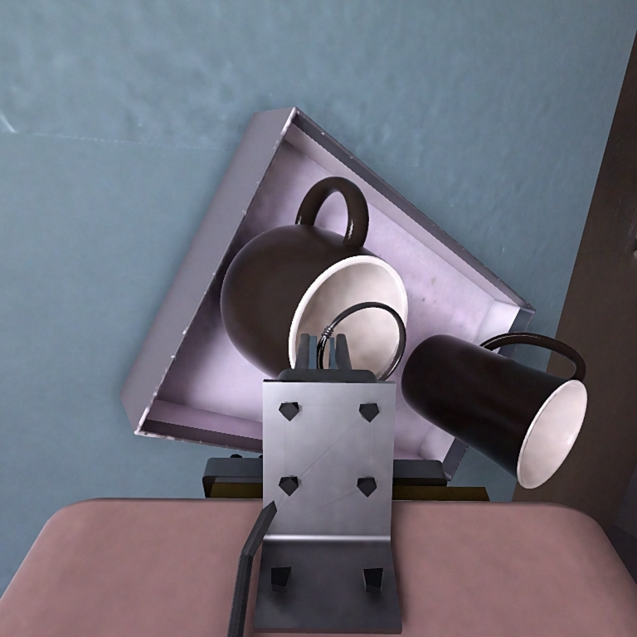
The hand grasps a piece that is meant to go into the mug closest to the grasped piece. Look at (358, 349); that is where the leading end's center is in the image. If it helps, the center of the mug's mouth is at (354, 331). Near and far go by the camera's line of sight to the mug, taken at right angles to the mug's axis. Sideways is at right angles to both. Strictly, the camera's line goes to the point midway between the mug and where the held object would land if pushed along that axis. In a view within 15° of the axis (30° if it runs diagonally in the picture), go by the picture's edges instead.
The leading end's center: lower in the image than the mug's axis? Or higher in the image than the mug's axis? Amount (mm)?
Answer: lower, 6.5 mm
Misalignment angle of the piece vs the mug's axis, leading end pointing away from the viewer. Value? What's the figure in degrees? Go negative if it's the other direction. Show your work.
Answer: If it were straight, the piece would be seen about 47° from end-on
It's seen about 42° from end-on
Its rear end leans 47 - 42 = 5° toward the viewer, so its leading end points away from the viewer
Final answer: 5
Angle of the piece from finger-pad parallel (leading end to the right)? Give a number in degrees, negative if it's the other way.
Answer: -27
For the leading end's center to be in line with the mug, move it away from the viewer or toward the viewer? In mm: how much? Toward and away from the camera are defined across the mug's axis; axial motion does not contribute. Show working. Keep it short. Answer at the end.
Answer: Leading end at (358, 349), mug at (354, 331)
Gap along the axis ≈ 10.4 mm
Pushed straight in, it lands at (344, 341)
Its miss has a component of 4.2 px toward the viewer
Scale that way ≈ 1.5 px/mm
Offset = 4.2 / 1.5 = 2.8 mm
Final answer: away, 2.8 mm
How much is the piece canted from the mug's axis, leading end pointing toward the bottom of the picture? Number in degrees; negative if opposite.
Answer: -7
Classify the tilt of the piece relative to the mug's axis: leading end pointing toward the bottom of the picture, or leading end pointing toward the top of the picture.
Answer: up
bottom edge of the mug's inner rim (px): (322, 392)
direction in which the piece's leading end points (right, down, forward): [-0.45, -0.37, 0.82]
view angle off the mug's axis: 46 deg
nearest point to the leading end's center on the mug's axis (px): (369, 338)
